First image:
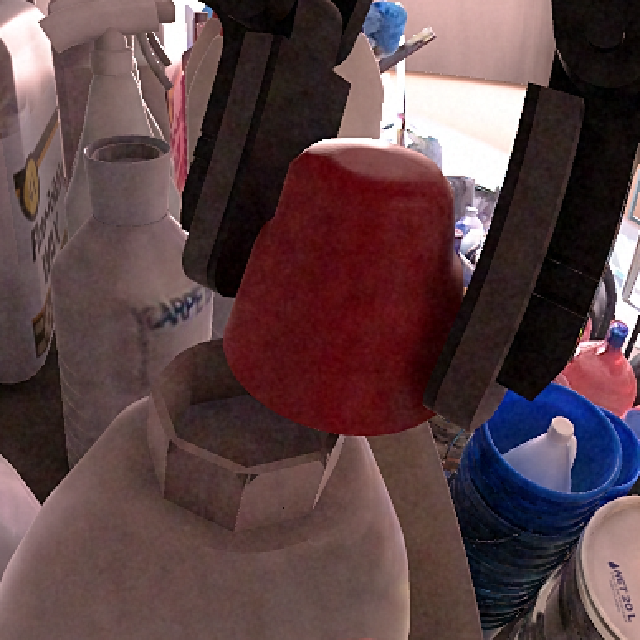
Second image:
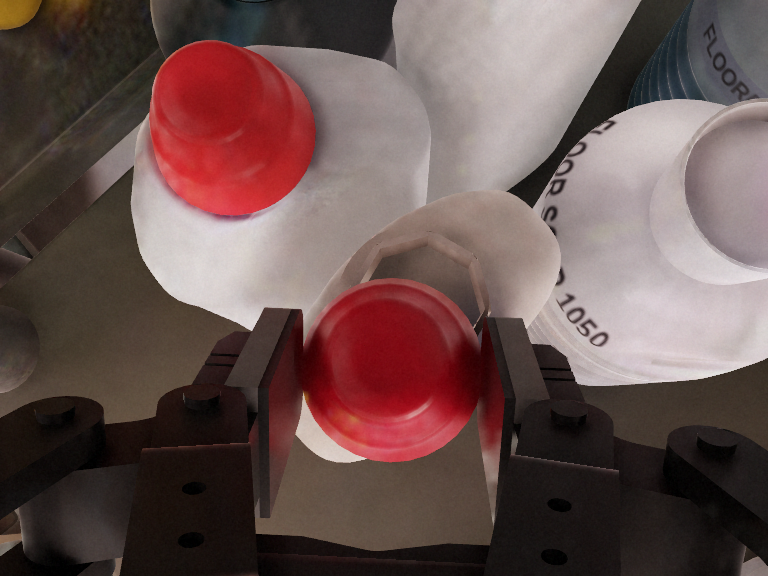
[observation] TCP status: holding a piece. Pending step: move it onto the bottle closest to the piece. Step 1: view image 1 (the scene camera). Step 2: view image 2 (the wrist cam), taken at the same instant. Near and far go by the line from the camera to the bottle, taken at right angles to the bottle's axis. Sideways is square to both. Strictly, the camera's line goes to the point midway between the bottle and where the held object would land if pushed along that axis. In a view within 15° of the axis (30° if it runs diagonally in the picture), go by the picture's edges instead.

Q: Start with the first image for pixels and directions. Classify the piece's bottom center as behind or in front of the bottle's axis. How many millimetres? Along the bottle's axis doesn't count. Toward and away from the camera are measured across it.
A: behind, 9 mm
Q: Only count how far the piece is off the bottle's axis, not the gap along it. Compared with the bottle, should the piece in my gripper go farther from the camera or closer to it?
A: It should go closer to the camera.
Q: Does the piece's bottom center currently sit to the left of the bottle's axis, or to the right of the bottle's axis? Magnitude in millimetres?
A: right, 11 mm
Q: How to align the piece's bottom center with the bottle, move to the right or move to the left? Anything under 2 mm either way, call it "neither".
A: left
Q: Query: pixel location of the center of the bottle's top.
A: (252, 395)
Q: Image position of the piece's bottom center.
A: (341, 351)
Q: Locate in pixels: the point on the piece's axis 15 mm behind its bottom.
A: (360, 258)
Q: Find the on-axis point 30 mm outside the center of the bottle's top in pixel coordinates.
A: (275, 186)
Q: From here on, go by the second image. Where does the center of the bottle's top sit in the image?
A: (419, 300)
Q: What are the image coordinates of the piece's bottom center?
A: (391, 368)
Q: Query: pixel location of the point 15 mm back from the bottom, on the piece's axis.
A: (388, 365)
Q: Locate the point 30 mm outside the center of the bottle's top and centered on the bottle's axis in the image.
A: (421, 279)
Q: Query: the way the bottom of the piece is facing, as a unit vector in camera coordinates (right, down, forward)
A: [0.04, 0.14, 0.99]
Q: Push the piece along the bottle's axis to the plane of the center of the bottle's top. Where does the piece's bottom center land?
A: (391, 369)
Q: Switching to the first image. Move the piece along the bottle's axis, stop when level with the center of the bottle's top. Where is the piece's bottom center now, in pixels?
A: (337, 367)
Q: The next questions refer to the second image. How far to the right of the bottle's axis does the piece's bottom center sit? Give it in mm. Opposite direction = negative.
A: -5
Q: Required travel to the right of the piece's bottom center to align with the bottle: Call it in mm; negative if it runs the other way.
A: 5
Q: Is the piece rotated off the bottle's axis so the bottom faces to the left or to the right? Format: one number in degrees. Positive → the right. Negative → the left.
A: 0
